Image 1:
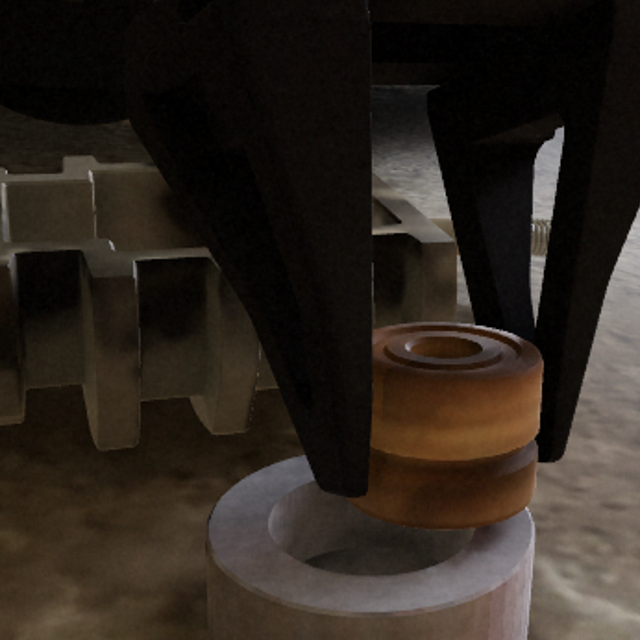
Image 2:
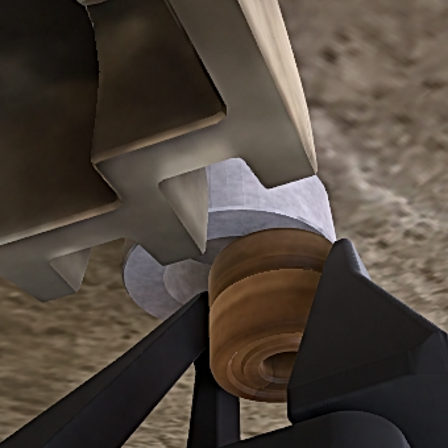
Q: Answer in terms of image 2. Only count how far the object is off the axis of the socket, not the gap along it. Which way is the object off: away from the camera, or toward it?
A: toward
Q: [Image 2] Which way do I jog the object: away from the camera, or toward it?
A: away
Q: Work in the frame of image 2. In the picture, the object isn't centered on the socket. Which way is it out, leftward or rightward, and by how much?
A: Rightward, 11.1 mm
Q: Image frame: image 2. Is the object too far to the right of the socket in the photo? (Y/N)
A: Y
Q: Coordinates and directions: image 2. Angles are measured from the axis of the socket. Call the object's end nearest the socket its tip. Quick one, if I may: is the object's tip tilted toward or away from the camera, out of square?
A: Away
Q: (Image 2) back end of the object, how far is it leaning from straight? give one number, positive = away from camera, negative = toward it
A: -5°
